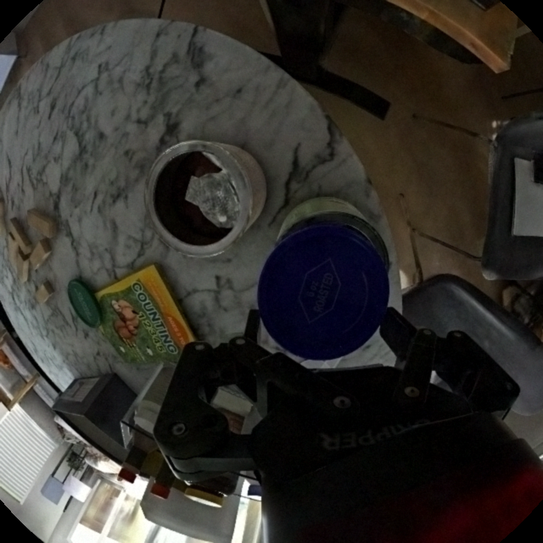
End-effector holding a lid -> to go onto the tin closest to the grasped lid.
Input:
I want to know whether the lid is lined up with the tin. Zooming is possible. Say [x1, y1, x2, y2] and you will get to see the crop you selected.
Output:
[220, 180, 430, 390]
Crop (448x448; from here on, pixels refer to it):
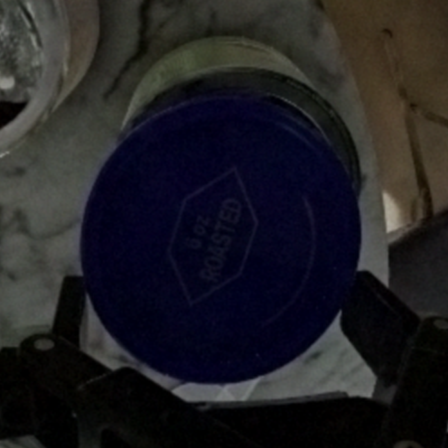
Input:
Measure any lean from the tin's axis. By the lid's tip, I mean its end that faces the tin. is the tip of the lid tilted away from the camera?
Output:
yes
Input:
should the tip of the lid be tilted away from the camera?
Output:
no
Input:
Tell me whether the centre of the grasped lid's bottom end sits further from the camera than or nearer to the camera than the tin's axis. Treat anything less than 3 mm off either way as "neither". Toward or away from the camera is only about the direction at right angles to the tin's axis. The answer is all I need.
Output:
Further
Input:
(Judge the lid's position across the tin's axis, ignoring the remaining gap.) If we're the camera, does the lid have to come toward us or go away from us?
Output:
toward us
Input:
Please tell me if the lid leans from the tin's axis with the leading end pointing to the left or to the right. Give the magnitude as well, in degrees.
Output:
Left, 15 degrees
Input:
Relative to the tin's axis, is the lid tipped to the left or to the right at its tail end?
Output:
Right
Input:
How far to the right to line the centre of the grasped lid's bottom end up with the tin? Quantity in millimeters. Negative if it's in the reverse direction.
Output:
+5
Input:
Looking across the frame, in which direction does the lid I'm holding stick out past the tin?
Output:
To the left.
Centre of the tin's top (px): [235, 196]
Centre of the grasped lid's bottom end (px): [225, 243]
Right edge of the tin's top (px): [362, 178]
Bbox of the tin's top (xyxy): [106, 66, 361, 301]
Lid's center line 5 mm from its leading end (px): [229, 246]
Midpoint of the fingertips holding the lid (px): [214, 285]
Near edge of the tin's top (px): [216, 66]
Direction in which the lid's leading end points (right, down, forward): [-0.04, -0.07, 1.00]
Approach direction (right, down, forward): [0.15, -0.42, 0.89]
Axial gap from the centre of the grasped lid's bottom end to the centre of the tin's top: 18 mm
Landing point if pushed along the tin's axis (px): [222, 216]
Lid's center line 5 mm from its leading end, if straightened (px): [226, 252]
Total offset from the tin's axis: 8 mm
